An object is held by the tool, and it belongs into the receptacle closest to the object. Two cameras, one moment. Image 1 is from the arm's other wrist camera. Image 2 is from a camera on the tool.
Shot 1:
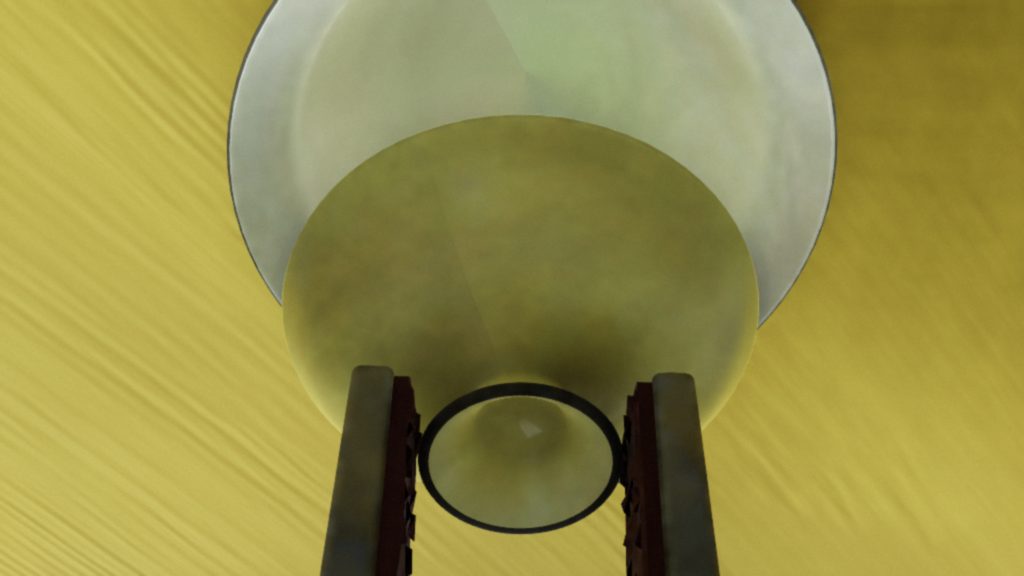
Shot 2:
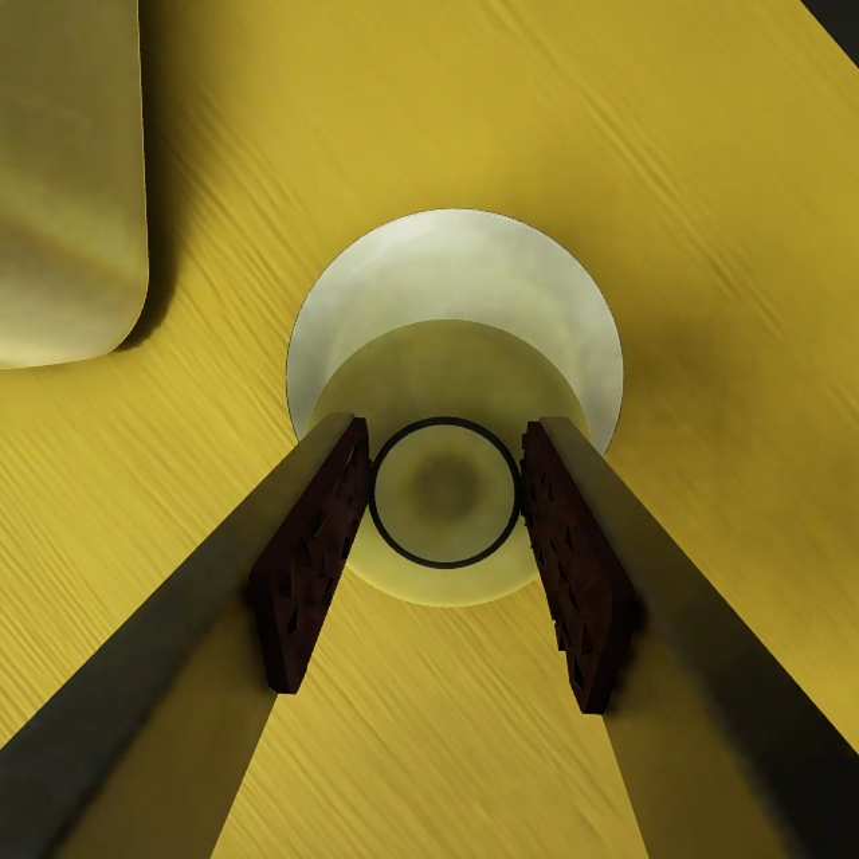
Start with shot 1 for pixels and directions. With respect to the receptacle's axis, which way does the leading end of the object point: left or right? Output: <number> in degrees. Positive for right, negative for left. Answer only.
1

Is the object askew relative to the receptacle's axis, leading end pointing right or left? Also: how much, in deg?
right, 1°

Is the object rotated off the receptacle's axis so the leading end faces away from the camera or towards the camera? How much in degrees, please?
towards, 4°

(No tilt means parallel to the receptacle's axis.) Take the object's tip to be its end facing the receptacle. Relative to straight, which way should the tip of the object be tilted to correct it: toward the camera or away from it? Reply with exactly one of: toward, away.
away

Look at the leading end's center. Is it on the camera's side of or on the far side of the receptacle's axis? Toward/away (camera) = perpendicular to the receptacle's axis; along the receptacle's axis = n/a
far side

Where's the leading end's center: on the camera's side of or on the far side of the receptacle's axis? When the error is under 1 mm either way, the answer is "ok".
far side

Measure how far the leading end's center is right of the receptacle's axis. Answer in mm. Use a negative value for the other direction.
-2.9
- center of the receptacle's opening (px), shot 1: (532, 187)
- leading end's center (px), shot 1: (520, 325)
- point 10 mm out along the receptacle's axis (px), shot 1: (534, 218)
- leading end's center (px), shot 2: (445, 465)
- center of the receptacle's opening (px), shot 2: (452, 377)
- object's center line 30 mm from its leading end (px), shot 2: (444, 493)
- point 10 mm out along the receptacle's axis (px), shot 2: (453, 372)
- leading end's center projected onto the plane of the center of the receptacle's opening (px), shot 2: (445, 464)
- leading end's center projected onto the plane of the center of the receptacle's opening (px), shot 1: (519, 317)

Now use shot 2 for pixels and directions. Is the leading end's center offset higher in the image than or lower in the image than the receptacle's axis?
lower

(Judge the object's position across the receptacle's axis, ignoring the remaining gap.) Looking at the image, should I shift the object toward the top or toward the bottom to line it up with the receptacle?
Shift it toward the top of the image.
